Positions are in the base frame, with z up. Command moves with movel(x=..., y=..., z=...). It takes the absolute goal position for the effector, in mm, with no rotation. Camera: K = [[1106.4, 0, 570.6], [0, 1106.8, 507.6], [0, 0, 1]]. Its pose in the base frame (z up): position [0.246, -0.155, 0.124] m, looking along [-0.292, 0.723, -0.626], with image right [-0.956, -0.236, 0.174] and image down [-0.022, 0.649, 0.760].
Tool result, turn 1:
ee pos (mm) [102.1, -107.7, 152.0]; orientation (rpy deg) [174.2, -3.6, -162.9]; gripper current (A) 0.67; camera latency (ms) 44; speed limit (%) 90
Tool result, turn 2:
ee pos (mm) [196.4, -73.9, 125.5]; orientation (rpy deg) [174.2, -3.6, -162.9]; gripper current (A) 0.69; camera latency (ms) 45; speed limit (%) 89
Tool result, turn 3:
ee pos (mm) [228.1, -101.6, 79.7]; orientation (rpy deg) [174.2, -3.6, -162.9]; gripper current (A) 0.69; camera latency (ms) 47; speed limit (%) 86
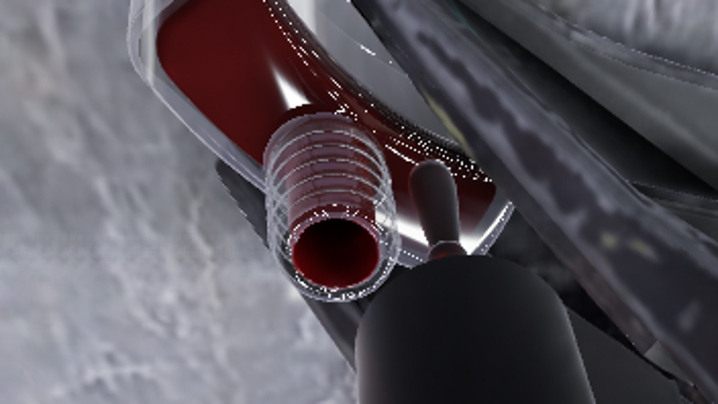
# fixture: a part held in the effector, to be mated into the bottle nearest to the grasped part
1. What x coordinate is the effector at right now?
228.1
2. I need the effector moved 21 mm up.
movel(x=228.1, y=-101.6, z=100.7)
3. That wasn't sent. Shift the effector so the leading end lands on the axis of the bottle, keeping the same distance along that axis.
movel(x=235.2, y=-92.1, z=79.7)
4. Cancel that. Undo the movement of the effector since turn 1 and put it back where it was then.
movel(x=102.1, y=-107.7, z=152.0)
